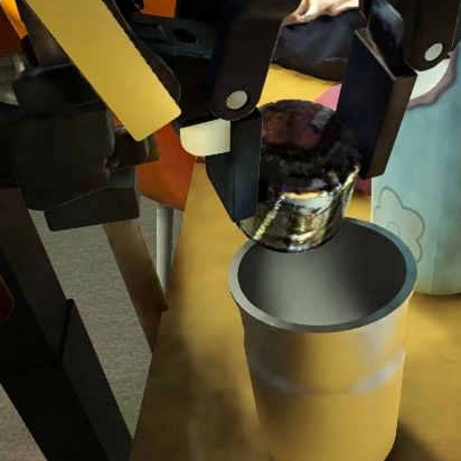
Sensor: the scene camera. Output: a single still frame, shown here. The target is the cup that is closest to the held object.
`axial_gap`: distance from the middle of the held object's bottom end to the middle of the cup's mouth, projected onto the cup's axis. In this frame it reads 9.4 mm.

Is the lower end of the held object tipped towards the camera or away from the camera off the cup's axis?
Away
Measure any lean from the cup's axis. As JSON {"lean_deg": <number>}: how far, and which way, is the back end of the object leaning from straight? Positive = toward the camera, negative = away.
{"lean_deg": 20.3}
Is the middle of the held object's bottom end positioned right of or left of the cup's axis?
Left
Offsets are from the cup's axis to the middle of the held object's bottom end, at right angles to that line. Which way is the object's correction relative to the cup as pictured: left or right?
Right
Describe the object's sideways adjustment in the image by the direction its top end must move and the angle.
Left, 9.3°
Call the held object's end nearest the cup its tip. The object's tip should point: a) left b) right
b
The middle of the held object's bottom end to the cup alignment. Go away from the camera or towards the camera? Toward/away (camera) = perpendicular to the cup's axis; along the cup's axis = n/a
Towards
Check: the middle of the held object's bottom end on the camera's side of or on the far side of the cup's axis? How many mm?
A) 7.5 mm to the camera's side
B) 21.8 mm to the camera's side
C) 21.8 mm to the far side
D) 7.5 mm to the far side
C
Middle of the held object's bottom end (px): [287, 206]
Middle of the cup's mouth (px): [320, 267]
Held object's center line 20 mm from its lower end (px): [294, 165]
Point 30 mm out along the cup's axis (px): [316, 182]
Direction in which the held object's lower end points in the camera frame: [-0.07, 0.52, 0.85]
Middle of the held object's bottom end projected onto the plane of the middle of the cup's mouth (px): [289, 230]
